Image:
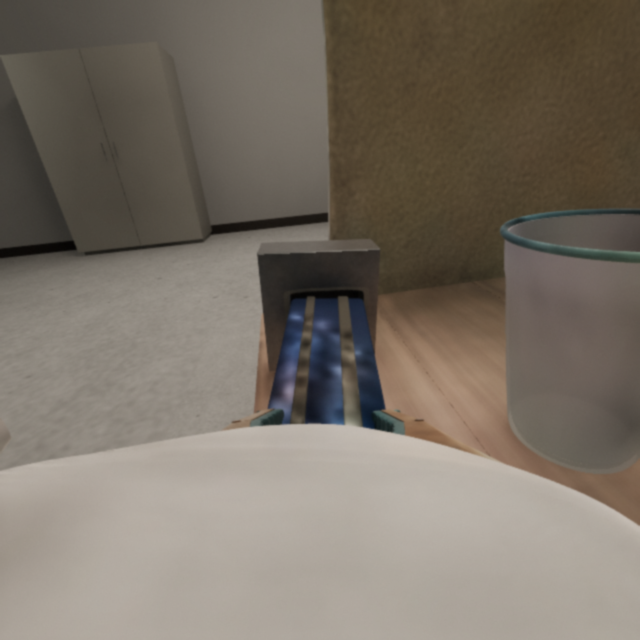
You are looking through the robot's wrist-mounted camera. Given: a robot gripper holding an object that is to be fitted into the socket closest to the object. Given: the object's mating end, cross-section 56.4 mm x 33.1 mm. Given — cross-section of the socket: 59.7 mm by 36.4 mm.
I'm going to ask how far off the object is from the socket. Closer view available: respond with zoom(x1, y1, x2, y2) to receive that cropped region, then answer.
zoom(220, 260, 410, 450)
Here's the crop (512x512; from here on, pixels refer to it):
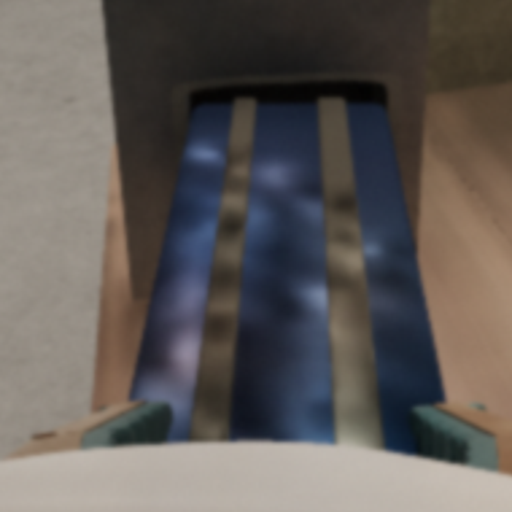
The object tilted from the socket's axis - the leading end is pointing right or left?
Right
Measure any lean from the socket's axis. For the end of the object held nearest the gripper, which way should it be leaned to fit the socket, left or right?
right
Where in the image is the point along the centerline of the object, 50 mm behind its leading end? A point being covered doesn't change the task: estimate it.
(288, 240)
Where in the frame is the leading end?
(289, 146)
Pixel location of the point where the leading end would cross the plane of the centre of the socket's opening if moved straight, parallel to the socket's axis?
(288, 140)
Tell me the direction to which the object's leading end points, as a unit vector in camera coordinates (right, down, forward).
[0.02, -0.48, 0.88]
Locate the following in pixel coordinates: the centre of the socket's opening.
(288, 139)
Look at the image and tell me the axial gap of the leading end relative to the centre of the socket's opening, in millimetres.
4.7 mm
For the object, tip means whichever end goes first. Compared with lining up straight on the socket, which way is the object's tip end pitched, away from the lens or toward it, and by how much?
Toward the lens, 3°
